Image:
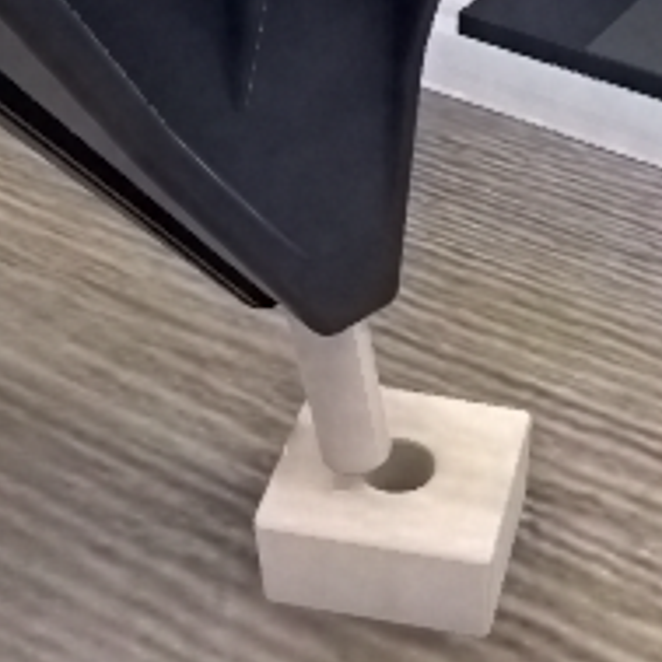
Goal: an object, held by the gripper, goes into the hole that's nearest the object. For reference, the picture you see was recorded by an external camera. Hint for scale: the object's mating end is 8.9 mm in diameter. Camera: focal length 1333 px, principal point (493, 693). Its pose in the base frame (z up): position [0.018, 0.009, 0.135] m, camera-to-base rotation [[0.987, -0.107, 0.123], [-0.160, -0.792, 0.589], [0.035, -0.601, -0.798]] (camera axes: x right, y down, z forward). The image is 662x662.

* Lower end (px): (356, 453)
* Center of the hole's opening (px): (396, 463)
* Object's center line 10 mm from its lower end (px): (342, 390)
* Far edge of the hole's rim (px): (394, 437)
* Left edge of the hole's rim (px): (358, 464)
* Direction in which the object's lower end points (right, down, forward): [0.09, 0.62, 0.78]
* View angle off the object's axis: 50°
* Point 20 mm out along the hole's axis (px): (392, 336)
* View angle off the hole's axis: 47°
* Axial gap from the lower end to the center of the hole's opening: 3.5 mm
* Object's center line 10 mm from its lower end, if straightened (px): (352, 391)
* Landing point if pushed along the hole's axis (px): (358, 474)
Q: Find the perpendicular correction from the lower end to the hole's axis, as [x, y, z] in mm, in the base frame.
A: [5.1, 1.4, 0.0]
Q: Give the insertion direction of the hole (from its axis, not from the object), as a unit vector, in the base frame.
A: [0.00, 0.00, -1.00]
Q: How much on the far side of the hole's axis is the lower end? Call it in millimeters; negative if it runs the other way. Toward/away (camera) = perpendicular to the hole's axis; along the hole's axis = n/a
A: -1.8
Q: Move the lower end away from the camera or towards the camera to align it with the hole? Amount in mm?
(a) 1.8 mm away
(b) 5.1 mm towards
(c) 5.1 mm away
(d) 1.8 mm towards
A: a
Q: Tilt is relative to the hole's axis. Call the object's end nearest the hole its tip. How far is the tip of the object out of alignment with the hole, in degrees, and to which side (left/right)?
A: 7 degrees, right
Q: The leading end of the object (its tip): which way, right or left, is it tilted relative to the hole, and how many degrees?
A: Right, 7°
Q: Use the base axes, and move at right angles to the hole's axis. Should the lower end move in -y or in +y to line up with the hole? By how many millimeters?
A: 1.4 mm +y
